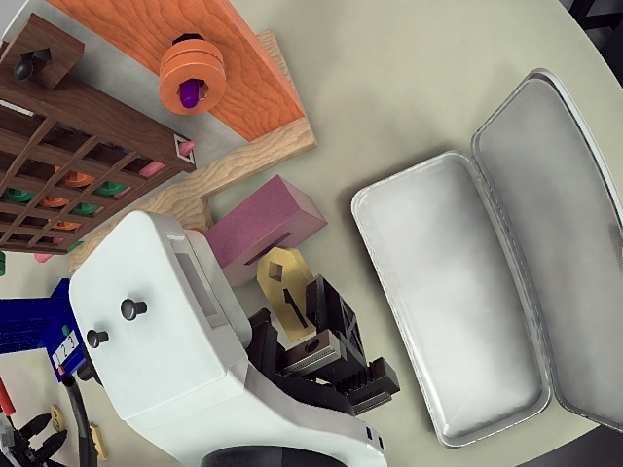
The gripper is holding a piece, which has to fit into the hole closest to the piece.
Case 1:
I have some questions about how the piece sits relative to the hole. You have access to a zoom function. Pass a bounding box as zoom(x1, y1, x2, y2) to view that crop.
zoom(210, 180, 380, 350)
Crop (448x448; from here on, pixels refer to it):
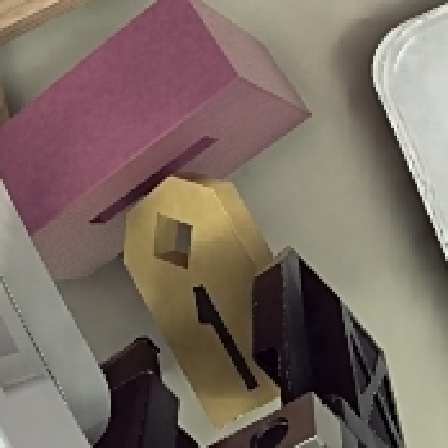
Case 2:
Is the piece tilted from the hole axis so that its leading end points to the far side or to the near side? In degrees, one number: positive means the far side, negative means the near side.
0
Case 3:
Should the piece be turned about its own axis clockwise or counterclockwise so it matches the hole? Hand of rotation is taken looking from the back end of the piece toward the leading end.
Clockwise
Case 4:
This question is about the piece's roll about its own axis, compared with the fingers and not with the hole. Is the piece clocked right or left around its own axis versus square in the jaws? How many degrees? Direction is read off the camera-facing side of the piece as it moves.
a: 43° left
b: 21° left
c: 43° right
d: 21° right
b
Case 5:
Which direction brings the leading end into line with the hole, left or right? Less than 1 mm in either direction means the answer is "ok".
ok
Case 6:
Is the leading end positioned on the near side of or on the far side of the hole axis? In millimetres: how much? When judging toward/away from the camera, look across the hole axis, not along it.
Hard to tell from this view: somewhere between 2.0 mm to the near side and 9.0 mm to the far side. A closer look or another angle would help.
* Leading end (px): [158, 192]
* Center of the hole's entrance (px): [151, 182]
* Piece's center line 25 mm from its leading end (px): [207, 281]
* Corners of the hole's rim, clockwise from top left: [86, 223], [204, 135], [218, 139], [104, 223]
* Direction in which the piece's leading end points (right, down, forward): [-0.49, -0.84, 0.25]
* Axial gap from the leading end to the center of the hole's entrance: 2.9 mm
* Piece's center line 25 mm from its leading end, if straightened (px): [211, 279]
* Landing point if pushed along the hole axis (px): [152, 182]
